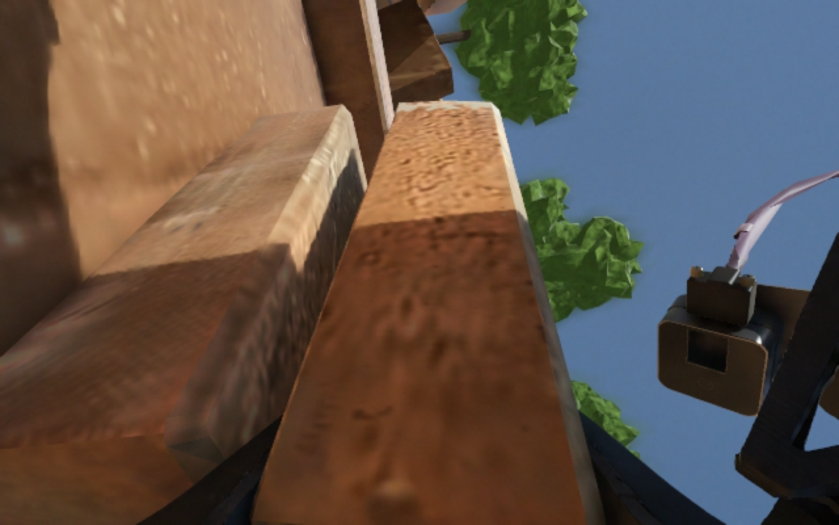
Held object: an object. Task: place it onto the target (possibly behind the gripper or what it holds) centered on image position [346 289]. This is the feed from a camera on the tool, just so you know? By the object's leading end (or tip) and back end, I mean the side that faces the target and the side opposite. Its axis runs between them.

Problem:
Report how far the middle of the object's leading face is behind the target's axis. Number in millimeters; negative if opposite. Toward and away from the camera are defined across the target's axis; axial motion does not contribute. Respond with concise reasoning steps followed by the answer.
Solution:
Leading end at (378, 306), target at (346, 289)
Gap along the axis ≈ 13.3 mm
Pushed straight on, it lands at (344, 309)
Its miss has a component of 3.8 px toward the viewer
Scale that way ≈ 0.64 px/mm
Offset = 3.8 / 0.64 = 5.9 mm
Answer: -5.9
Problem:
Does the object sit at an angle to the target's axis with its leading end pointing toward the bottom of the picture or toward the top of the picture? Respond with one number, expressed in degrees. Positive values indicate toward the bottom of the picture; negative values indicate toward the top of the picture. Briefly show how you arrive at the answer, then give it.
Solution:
Leading end at (378, 306)
50 mm back along its center line: (511, 308)
If it were straight, that would be at (510, 290)
The difference has a component of 17.1 px toward the bottom of the picture
At about 2.69 px/mm, that's 17.1 / 2.69 = 6.4 mm
Its back end leans asin(6.4 / 50) = 7° that way, so its leading end points toward the top of the picture
Answer: -7
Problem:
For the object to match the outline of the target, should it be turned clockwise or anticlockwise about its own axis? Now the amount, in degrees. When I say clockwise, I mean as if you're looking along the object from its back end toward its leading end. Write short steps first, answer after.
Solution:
Across its leading end, its midline runs from (364, 189) to (388, 388)
Matched to the target, that would run from (365, 187) to (388, 391)
So it's rolled about 2° anticlockwise
Answer: Clockwise, 2°
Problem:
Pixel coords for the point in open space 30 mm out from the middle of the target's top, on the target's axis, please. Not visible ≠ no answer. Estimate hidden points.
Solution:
(420, 280)
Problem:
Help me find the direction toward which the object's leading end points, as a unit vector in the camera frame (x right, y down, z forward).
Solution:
[-1.00, -0.01, 0.08]
